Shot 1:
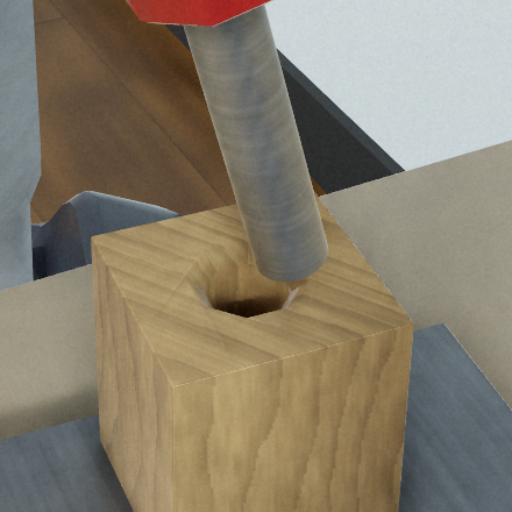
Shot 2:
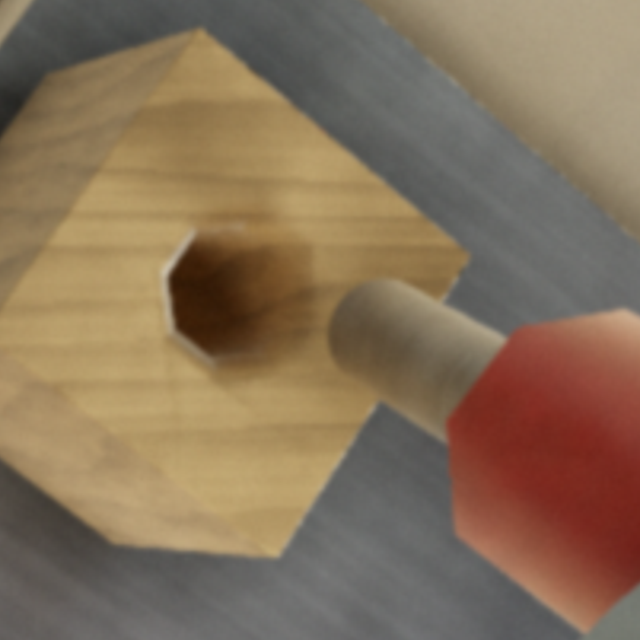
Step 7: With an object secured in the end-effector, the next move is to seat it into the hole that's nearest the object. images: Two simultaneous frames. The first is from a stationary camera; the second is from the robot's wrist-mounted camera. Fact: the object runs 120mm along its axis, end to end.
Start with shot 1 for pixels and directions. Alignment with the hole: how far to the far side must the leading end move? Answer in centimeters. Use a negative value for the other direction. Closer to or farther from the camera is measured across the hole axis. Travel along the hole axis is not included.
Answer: 0.69
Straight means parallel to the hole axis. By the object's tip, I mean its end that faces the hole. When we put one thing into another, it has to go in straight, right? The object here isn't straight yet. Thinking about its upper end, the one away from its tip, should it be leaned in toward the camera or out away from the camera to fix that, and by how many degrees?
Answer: Out away from the camera, 7.5 degrees.
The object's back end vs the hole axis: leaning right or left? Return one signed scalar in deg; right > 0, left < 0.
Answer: -12.9
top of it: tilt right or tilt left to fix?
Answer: right
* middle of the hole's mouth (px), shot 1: x=247, y=277
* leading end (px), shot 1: x=292, y=258
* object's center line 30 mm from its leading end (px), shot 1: x=235, y=53
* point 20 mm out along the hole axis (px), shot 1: x=249, y=138
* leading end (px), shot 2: x=378, y=331
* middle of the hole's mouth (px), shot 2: x=238, y=292
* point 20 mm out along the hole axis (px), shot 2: x=350, y=280
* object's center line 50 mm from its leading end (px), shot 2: x=637, y=487
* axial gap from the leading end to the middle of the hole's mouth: 0.83 cm
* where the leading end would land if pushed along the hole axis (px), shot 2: x=331, y=334
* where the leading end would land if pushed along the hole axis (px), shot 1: x=290, y=315
